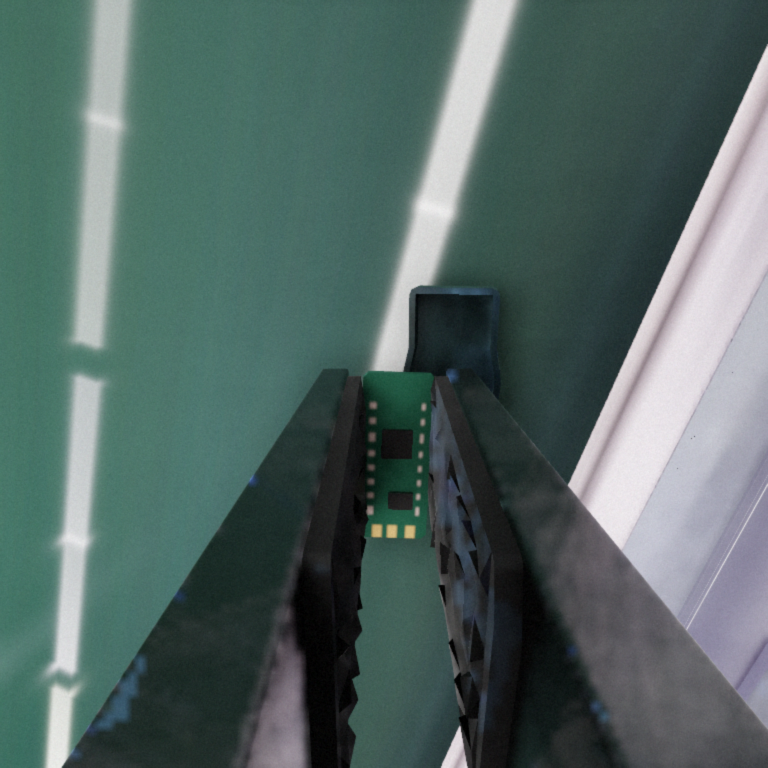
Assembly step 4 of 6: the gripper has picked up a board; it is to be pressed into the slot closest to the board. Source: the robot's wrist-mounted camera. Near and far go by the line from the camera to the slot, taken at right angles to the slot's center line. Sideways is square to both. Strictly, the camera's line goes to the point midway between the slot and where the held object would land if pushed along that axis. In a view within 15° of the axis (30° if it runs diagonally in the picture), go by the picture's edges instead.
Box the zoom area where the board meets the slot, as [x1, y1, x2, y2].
[240, 250, 630, 640]
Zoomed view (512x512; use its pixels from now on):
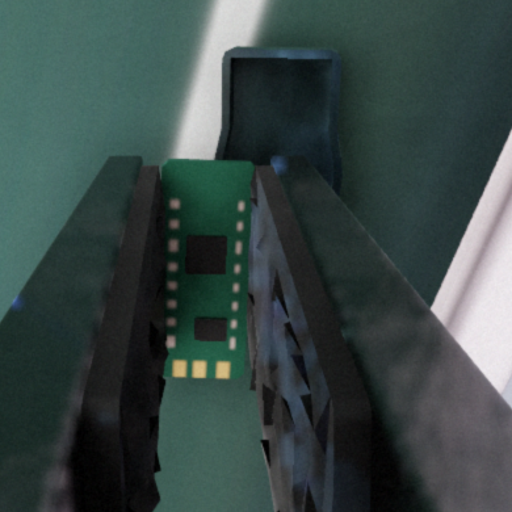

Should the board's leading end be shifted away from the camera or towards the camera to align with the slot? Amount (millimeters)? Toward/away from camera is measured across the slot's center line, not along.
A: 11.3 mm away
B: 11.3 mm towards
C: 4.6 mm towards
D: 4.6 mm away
B

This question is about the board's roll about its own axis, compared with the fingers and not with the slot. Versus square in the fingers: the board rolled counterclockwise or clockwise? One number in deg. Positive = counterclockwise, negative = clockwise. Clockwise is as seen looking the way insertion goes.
-2

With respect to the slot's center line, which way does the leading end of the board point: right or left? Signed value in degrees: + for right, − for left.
-13

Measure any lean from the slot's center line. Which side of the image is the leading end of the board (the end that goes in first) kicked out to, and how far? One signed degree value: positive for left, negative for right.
13°

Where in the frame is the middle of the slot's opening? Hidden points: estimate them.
(276, 174)

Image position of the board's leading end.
(204, 271)

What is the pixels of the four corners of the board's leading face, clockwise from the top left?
(162, 157), (257, 161), (242, 373), (157, 370)

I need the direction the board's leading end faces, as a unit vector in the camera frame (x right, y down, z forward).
[0.00, -0.30, 0.95]

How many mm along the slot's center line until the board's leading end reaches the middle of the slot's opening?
12.5 mm

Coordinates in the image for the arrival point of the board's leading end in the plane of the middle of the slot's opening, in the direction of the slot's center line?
(222, 235)
